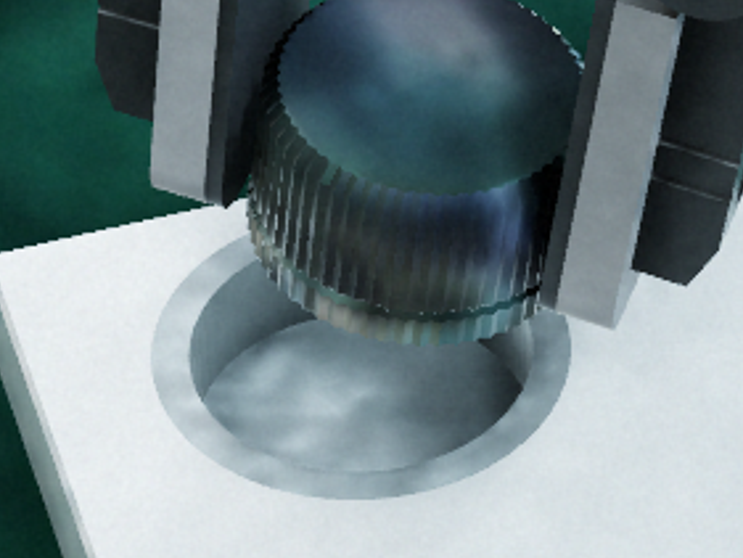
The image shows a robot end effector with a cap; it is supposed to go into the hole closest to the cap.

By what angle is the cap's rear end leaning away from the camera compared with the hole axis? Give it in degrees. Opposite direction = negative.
-4
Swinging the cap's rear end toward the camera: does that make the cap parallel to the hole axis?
no
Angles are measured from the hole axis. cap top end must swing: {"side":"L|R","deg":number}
{"side":"L","deg":6}
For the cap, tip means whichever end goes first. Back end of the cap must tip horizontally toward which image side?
Left
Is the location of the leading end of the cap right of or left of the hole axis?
right
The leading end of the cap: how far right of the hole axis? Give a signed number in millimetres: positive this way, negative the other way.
5.2
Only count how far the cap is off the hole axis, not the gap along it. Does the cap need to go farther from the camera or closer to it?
Closer to the camera, by 5.8 mm.
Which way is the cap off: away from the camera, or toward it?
away
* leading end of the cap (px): x=414, y=221
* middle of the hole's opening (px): x=360, y=348
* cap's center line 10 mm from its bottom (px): x=424, y=142
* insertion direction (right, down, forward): [0.04, 0.71, 0.70]
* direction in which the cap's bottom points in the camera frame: [-0.06, 0.66, 0.75]
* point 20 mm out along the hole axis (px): x=353, y=181
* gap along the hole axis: 9.8 mm
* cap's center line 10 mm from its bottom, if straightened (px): x=412, y=136
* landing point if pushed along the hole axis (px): x=416, y=302
